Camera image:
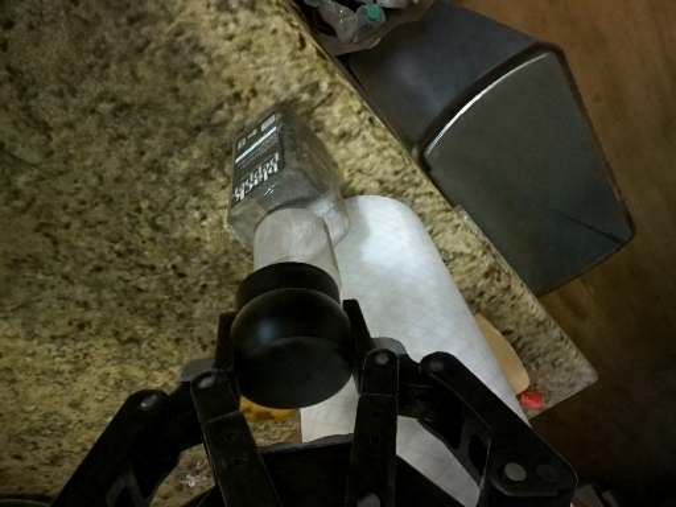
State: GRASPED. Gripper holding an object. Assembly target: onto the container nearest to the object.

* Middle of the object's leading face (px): (287, 300)
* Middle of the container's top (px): (298, 289)
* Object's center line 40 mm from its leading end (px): (294, 374)
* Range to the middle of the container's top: 21.9 cm
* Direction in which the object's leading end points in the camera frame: [-0.16, -0.65, 0.75]
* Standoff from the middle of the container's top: 9 mm
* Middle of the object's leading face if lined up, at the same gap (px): (300, 302)
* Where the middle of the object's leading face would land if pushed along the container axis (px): (286, 287)

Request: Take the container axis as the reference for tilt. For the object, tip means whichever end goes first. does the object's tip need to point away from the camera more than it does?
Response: yes

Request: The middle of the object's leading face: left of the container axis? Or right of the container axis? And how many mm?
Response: Left, 6 mm

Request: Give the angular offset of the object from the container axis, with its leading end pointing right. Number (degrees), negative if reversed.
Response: -0.1

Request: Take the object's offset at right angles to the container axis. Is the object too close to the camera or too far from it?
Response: Too close

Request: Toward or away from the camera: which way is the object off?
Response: Toward the camera
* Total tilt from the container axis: 4.7°
